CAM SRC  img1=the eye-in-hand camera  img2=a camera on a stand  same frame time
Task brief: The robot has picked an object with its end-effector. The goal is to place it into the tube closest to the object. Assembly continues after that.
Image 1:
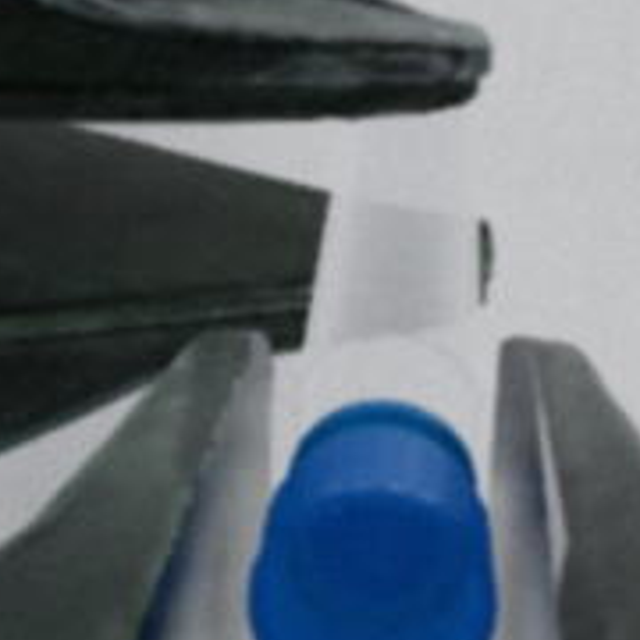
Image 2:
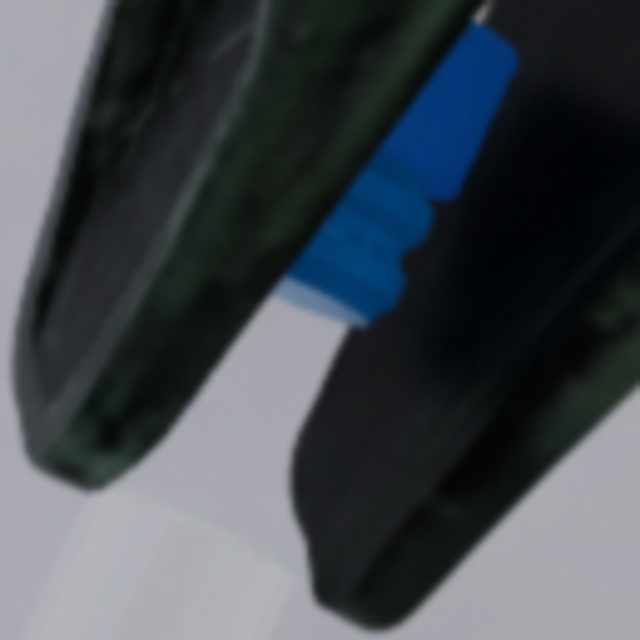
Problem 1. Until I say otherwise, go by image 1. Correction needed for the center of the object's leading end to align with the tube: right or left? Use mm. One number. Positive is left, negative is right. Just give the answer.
0
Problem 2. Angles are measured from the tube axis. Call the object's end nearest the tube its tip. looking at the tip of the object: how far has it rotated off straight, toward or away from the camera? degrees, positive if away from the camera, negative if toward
+4°
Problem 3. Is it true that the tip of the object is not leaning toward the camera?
Yes
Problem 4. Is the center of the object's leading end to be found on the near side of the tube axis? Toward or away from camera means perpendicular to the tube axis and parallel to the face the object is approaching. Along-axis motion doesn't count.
Yes
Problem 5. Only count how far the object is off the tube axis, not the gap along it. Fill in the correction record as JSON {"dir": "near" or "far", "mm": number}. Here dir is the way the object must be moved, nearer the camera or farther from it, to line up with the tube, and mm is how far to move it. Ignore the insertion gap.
{"dir": "far", "mm": 3}
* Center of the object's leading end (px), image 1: (382, 478)
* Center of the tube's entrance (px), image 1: (385, 418)
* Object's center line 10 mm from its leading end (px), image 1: (376, 550)
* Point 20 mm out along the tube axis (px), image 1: (372, 574)
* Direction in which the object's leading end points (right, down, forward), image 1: [0.03, -0.27, 0.96]
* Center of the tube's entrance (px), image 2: (199, 521)
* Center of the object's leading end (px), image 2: (291, 291)
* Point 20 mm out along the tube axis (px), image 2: (358, 183)
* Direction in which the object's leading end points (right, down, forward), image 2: [-0.38, 0.91, -0.18]
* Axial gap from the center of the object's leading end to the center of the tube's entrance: 13 mm
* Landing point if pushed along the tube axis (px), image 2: (186, 516)
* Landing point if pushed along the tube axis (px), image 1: (390, 382)
